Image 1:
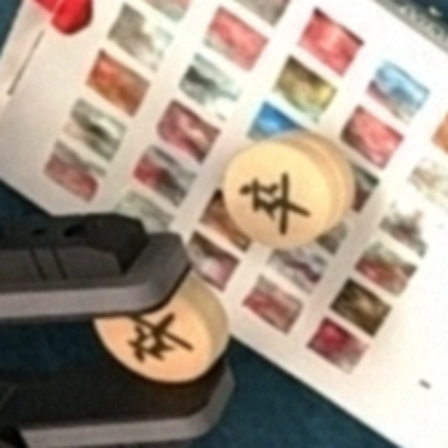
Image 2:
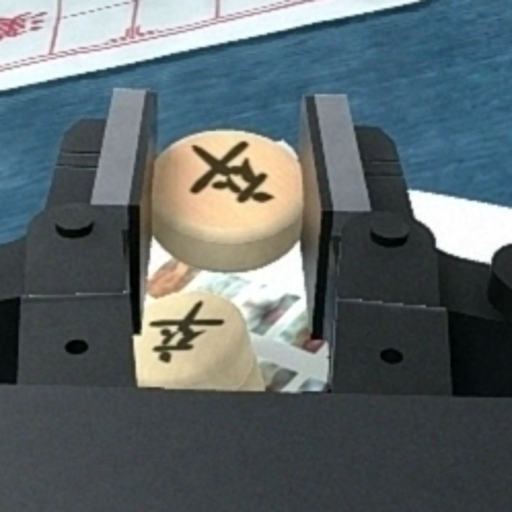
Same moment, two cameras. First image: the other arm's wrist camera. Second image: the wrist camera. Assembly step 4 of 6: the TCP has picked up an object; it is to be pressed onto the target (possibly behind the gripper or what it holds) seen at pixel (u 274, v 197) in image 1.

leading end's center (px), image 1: (174, 309)
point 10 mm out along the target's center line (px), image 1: (258, 207)
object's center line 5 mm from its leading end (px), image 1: (162, 322)
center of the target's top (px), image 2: (177, 331)
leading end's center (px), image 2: (225, 221)
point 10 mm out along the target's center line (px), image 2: (164, 290)
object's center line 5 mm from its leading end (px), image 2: (226, 199)
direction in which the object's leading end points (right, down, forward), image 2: [-0.01, 0.75, 0.66]
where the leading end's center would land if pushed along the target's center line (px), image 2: (266, 363)
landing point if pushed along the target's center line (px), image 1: (235, 268)
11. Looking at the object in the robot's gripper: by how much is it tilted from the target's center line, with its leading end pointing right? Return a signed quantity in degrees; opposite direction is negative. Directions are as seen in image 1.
7
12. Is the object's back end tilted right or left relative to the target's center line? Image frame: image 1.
left
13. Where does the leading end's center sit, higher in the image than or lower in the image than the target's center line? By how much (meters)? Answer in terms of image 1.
0.0172 m lower
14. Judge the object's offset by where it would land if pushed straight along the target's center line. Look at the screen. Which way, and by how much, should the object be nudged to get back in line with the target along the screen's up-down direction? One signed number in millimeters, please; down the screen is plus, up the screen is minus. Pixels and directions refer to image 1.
-17.2 mm
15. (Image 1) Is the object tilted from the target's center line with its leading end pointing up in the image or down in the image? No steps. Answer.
up
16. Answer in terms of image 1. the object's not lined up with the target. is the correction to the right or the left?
to the right
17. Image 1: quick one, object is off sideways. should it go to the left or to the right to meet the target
to the right
